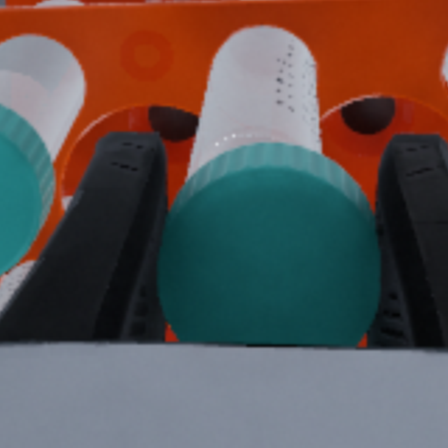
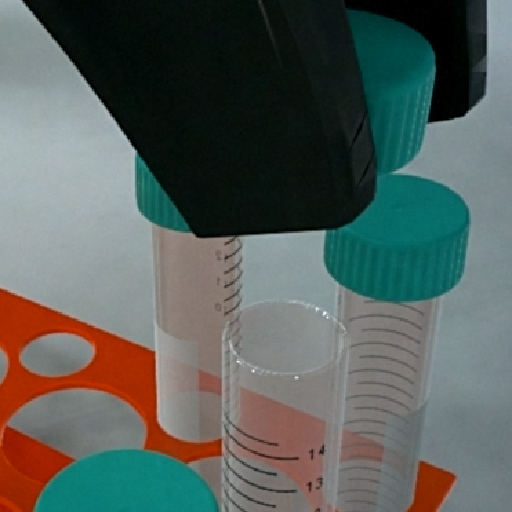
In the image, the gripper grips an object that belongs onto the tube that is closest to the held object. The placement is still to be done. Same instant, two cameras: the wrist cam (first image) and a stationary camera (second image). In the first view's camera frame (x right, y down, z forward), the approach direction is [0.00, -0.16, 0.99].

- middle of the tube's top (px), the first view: [254, 194]
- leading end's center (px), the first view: [270, 248]
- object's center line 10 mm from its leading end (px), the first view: [269, 277]
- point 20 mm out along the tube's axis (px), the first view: [250, 249]
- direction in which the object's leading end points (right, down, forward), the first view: [0.00, -0.10, 1.00]
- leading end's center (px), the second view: [323, 131]
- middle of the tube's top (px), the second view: [285, 337]
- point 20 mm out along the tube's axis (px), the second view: [291, 210]
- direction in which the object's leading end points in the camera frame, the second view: [0.03, 0.81, 0.58]
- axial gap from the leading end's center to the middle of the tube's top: 0.033 m
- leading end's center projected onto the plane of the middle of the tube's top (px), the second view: [308, 359]
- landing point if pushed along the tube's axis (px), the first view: [274, 156]
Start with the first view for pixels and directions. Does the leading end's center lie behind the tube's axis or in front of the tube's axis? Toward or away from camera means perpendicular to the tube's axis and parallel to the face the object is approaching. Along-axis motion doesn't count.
in front
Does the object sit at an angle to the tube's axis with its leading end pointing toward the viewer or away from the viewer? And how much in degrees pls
3 degrees away
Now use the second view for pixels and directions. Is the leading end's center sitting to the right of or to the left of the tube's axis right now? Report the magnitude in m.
0.003 m right
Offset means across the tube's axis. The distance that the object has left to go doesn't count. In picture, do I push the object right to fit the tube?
No
